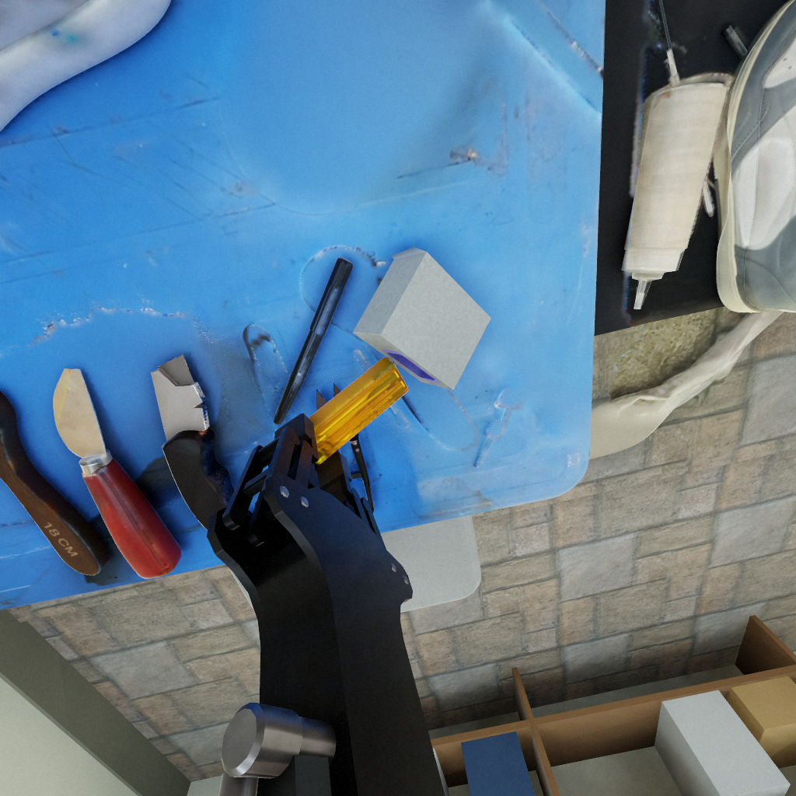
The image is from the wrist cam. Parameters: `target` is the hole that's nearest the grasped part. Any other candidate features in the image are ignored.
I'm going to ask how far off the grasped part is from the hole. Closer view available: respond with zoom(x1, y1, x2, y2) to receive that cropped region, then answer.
zoom(260, 290, 480, 510)
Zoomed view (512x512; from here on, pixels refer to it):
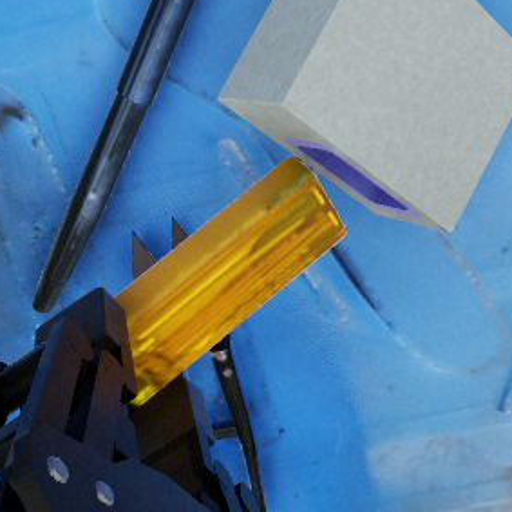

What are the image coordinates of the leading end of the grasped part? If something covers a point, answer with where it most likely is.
x=322, y=193

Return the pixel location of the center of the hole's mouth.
x=353, y=178

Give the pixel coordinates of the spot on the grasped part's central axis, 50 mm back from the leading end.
x=155, y=330

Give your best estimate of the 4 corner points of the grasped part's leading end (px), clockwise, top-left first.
x=291, y=151, x=314, y=170, x=351, y=234, x=328, y=215

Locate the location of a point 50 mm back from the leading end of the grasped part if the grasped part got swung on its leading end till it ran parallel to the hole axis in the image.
x=219, y=382

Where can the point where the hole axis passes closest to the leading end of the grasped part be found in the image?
x=339, y=204

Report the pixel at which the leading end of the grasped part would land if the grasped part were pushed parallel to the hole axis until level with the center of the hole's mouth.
x=335, y=168

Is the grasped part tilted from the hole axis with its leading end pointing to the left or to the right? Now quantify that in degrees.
Right, 22°

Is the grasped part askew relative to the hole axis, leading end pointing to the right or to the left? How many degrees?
Right, 22°

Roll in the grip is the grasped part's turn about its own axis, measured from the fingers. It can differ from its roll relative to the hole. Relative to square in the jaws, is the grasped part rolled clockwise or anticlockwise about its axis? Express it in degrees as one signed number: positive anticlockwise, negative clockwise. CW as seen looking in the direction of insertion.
-8

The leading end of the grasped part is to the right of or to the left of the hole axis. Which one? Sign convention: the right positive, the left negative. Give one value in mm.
-4.9

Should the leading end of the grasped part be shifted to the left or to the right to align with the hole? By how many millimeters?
Right, 4.9 mm

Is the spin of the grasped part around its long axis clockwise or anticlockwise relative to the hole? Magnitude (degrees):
Clockwise, 13°

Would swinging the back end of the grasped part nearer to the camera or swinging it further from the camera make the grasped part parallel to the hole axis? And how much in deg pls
Further, 2°

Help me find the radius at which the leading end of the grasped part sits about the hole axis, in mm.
4.9 mm
